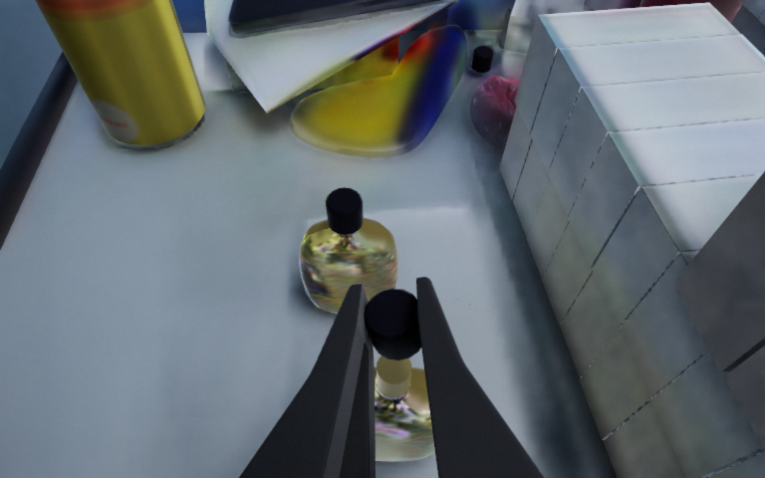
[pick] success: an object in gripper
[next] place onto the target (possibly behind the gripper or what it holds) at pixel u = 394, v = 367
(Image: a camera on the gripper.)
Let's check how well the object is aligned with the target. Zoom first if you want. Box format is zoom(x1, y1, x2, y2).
zoom(310, 280, 490, 460)
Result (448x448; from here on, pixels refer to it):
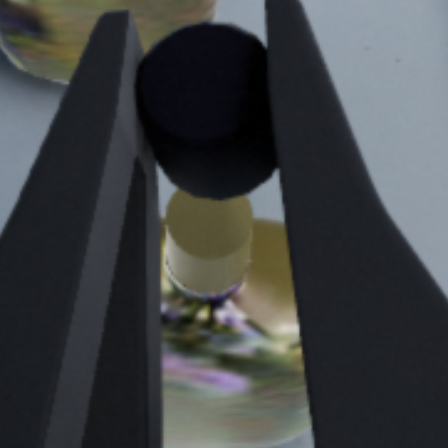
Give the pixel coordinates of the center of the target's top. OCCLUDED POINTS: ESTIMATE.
(209, 216)
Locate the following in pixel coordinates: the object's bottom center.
(220, 136)
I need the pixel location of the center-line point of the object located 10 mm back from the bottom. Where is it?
(209, 97)
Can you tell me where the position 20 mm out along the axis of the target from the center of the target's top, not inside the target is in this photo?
(212, 146)
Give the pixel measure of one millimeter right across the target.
7.7
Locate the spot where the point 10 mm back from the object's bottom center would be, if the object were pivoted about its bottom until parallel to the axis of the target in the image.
(222, 92)
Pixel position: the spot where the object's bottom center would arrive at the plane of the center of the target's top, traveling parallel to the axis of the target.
(215, 243)
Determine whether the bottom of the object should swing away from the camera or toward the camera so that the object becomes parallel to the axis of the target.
toward
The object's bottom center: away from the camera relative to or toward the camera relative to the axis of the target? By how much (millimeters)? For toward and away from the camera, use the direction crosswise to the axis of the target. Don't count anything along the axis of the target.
toward, 4 mm
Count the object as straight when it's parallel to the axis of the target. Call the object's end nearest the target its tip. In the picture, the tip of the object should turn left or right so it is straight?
left
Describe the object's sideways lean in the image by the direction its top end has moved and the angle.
Left, 8°
